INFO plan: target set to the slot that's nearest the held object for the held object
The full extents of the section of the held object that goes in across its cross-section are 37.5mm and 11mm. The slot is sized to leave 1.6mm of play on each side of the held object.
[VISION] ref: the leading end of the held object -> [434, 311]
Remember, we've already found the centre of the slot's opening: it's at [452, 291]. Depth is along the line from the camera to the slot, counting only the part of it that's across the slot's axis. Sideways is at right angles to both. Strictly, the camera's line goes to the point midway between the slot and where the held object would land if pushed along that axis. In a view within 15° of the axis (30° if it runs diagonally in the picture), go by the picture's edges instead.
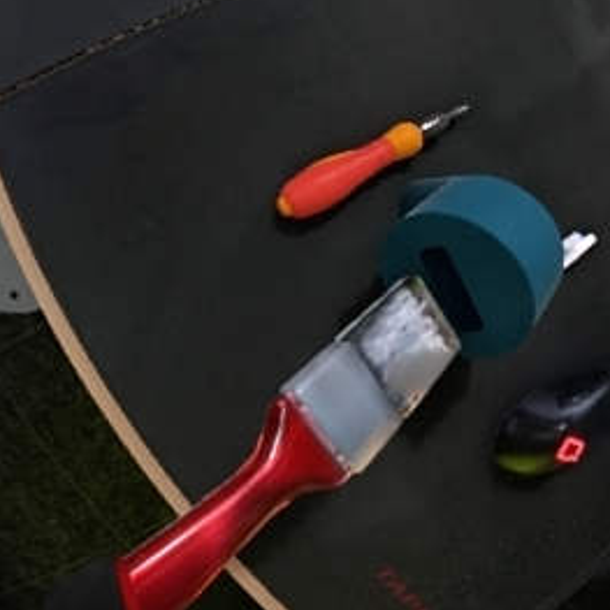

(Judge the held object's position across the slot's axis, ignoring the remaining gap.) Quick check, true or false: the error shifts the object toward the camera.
False

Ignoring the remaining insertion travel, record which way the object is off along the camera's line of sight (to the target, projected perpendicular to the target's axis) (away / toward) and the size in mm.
Away, 10 mm

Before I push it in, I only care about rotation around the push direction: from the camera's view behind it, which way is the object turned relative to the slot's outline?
Counterclockwise

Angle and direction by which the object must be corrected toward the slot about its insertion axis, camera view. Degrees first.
6° clockwise

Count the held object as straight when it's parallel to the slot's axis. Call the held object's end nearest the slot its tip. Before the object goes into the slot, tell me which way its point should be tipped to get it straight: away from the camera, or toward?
Toward

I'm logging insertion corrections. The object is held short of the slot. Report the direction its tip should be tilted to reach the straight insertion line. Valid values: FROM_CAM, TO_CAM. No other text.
TO_CAM

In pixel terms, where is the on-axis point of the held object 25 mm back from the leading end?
[401, 347]

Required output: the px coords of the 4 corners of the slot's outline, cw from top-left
[416, 250], [444, 244], [486, 330], [459, 333]

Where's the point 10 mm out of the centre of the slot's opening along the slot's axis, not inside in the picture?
[439, 305]

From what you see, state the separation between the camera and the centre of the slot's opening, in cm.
21.6 cm

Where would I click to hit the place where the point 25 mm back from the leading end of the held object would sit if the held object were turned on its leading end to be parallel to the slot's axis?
[400, 348]
